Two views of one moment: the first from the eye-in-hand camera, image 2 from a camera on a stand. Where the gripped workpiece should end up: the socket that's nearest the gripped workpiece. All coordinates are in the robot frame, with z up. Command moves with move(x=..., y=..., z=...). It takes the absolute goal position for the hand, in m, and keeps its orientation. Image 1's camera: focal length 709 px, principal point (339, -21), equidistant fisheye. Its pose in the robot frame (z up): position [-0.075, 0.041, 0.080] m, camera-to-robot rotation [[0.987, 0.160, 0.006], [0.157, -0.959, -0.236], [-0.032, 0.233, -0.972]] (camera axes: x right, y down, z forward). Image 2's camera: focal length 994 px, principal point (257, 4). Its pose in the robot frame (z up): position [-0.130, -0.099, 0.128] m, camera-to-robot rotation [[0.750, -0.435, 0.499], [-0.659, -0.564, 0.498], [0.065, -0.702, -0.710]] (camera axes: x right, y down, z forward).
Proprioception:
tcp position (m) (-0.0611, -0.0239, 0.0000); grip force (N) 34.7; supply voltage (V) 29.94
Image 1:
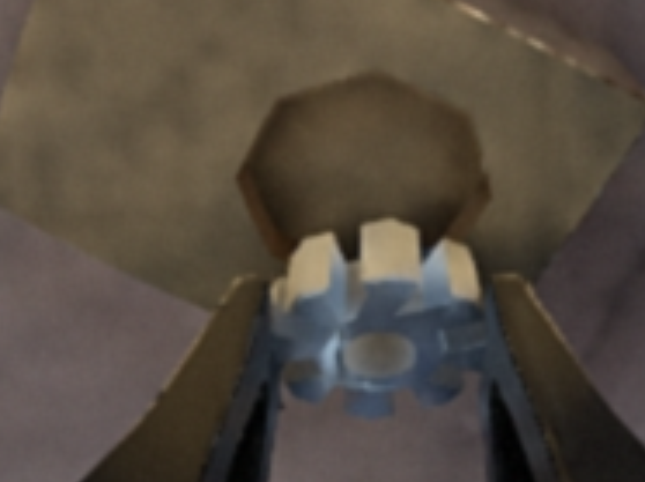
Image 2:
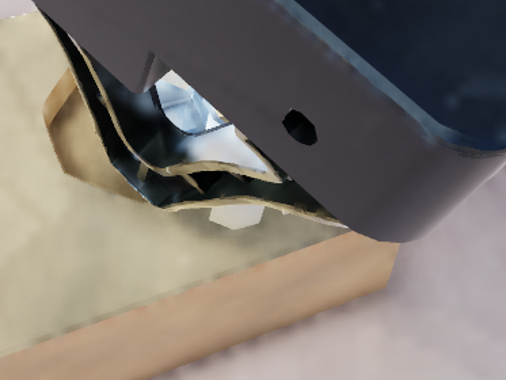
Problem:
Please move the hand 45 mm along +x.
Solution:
move(x=-0.0161, y=-0.0239, z=0.0000)
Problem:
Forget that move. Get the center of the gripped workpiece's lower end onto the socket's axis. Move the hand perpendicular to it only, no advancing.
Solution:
move(x=-0.0661, y=-0.0074, z=0.0000)
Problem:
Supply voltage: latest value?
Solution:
29.94 V
